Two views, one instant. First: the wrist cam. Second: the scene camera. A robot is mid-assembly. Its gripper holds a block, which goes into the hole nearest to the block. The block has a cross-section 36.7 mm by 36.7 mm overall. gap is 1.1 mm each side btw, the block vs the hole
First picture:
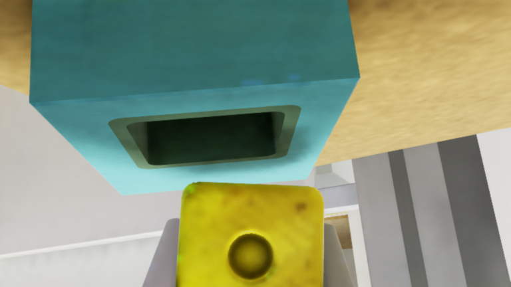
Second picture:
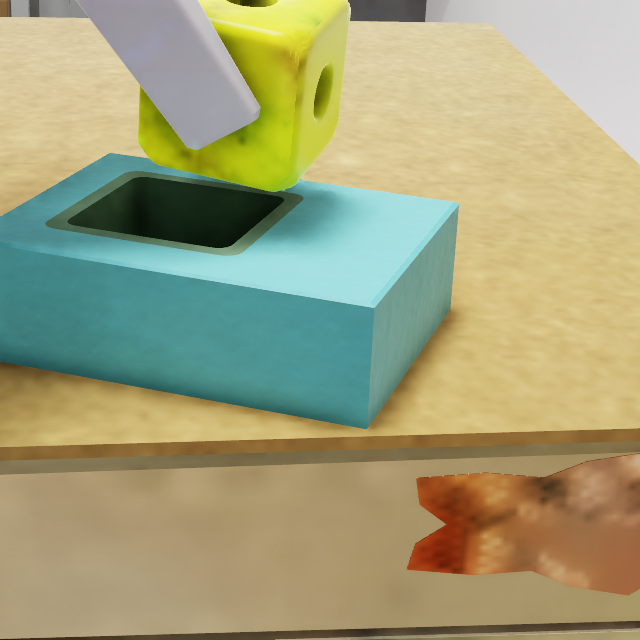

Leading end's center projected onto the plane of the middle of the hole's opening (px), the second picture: (238, 202)
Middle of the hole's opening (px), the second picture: (179, 210)
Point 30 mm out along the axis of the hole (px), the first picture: (218, 252)
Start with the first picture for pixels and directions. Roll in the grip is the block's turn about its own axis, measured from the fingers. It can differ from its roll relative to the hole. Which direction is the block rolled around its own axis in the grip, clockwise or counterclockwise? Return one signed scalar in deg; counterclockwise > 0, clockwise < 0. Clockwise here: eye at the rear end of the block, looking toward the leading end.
1
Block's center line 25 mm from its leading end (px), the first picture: (249, 280)
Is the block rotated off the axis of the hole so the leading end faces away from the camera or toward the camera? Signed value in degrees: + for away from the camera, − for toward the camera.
-6
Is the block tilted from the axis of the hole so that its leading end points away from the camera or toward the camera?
Toward
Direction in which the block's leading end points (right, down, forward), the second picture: [-0.09, 0.84, 0.53]
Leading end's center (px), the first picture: (252, 190)
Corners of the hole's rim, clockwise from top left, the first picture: (123, 123), (286, 110), (275, 155), (149, 166)
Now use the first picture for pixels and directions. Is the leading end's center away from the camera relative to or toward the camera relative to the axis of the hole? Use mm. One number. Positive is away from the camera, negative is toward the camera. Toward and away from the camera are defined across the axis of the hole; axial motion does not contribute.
10.3
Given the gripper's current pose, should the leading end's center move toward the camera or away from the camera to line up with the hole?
Toward
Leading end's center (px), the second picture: (239, 150)
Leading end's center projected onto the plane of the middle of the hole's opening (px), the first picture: (248, 149)
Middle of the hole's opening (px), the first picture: (209, 141)
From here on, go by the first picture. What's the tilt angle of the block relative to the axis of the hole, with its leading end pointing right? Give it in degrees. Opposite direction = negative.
8
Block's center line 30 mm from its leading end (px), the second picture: (248, 25)
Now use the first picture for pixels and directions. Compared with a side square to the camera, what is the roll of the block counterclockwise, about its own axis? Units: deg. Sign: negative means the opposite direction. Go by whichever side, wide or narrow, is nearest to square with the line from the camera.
0
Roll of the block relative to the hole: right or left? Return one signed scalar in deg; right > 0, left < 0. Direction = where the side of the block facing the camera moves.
-1
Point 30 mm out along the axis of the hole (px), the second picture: (179, 80)
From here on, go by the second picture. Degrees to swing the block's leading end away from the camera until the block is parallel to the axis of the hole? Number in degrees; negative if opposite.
-9
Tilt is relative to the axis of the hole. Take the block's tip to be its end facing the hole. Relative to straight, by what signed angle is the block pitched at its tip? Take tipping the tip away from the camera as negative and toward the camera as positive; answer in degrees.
-9°
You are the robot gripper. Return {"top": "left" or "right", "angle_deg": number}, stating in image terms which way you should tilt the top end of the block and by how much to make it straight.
{"top": "left", "angle_deg": 2}
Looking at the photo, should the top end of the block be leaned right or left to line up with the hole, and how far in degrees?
Left, 2°
